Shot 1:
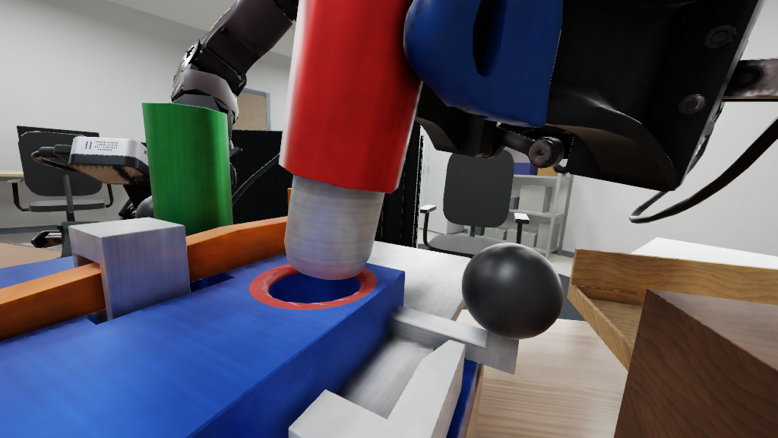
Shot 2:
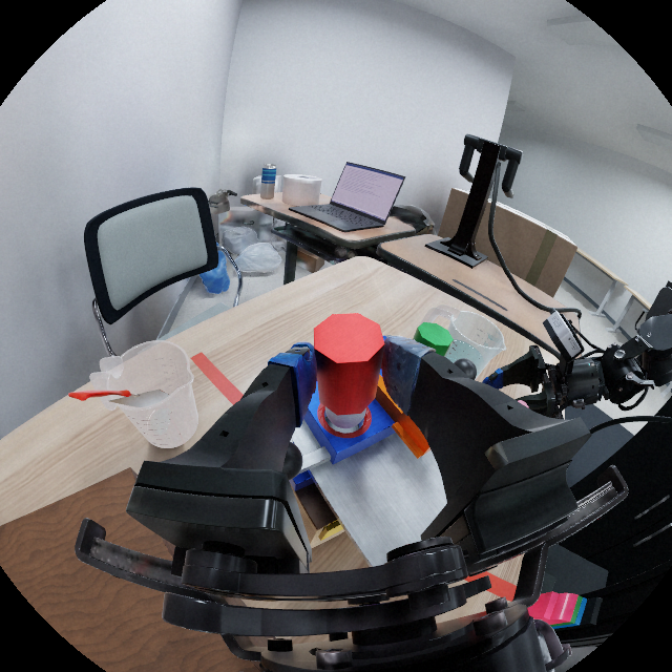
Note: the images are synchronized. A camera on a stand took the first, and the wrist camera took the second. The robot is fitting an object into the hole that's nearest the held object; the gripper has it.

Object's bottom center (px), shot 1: (326, 261)
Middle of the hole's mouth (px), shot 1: (316, 279)
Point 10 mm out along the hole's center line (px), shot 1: (316, 244)
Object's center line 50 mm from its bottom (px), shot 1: (362, 64)
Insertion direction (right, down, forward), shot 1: [-0.05, 0.98, 0.17]
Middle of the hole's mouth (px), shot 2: (344, 414)
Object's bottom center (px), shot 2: (345, 413)
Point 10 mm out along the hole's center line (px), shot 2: (347, 404)
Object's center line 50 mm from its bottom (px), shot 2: (347, 357)
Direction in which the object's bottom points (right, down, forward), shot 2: [0.01, 0.71, 0.71]
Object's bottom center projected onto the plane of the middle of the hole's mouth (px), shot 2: (344, 418)
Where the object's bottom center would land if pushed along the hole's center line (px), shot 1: (326, 278)

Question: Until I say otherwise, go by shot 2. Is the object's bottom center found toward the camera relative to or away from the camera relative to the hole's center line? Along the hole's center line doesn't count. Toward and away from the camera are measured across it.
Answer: Toward

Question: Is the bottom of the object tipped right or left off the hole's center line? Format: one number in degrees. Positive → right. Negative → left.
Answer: 7

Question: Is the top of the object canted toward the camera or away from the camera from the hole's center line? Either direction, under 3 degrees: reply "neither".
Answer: Toward

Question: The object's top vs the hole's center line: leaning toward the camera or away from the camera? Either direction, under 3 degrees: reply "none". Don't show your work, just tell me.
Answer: Toward
